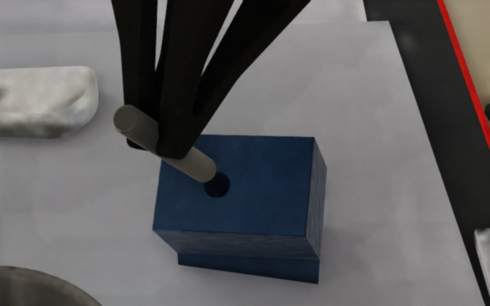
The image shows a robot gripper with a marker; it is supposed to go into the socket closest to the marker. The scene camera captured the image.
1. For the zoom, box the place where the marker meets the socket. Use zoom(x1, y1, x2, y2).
zoom(170, 120, 270, 220)
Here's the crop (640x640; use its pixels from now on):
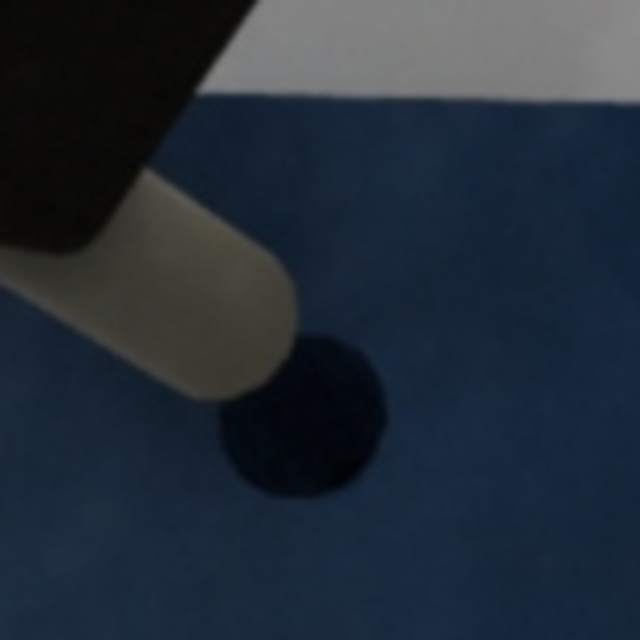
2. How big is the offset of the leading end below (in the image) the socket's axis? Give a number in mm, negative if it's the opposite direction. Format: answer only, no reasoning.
1.4
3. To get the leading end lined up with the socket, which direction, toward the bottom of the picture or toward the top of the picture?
Up
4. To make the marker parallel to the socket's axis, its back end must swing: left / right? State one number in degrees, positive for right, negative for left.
7
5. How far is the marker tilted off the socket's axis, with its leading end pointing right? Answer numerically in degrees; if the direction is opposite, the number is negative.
7
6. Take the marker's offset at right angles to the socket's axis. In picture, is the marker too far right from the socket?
Yes
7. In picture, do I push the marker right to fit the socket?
No
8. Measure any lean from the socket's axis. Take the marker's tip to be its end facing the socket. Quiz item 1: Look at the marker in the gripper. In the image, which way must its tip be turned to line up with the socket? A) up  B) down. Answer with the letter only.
B
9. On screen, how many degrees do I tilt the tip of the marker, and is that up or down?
4°, down
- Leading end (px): (226, 324)
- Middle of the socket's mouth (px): (302, 416)
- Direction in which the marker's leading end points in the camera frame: [0.33, 0.25, 0.91]
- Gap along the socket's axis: 20.9 mm
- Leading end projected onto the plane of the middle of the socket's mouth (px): (313, 437)
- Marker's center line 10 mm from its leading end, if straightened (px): (182, 265)
